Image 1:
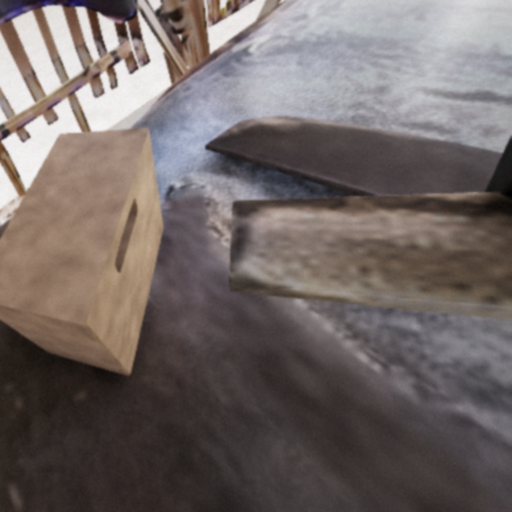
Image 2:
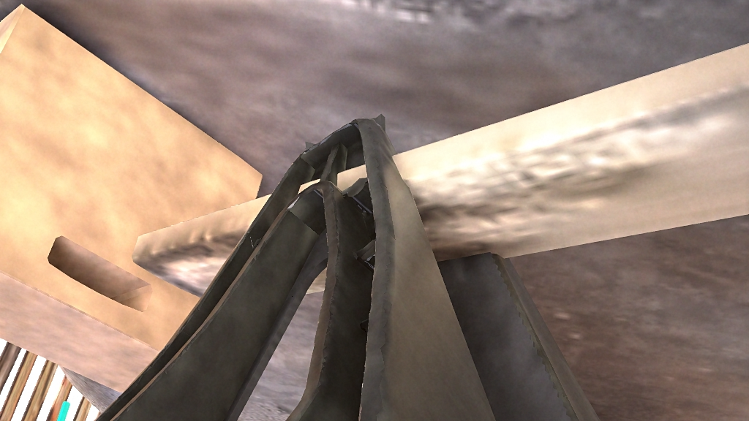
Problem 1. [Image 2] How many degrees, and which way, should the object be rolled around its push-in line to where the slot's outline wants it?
3° clockwise.
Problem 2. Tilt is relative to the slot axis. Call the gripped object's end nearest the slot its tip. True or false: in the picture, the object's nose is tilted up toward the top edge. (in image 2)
True
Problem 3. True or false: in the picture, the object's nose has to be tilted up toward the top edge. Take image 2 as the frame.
False
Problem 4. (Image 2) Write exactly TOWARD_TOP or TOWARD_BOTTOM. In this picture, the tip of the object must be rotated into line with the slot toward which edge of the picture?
TOWARD_BOTTOM
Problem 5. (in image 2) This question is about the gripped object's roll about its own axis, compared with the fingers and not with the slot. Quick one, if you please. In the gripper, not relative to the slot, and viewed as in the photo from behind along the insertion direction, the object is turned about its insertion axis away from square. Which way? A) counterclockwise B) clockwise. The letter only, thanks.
A
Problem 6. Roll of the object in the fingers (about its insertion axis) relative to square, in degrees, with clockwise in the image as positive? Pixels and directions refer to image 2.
-8°
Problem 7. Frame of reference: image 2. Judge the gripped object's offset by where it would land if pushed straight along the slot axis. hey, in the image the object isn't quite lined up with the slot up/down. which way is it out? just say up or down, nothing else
down
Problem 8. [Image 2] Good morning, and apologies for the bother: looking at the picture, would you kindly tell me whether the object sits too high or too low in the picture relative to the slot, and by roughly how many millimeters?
Too low, by 4.9 mm
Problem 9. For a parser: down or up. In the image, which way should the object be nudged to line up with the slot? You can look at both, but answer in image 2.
up
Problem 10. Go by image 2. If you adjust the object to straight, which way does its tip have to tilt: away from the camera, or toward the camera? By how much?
Toward the camera, 4 degrees
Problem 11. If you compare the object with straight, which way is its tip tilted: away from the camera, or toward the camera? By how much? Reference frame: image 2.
Away from the camera, 4 degrees
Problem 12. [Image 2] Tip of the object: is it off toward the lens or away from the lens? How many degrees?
Away from the lens, 4°
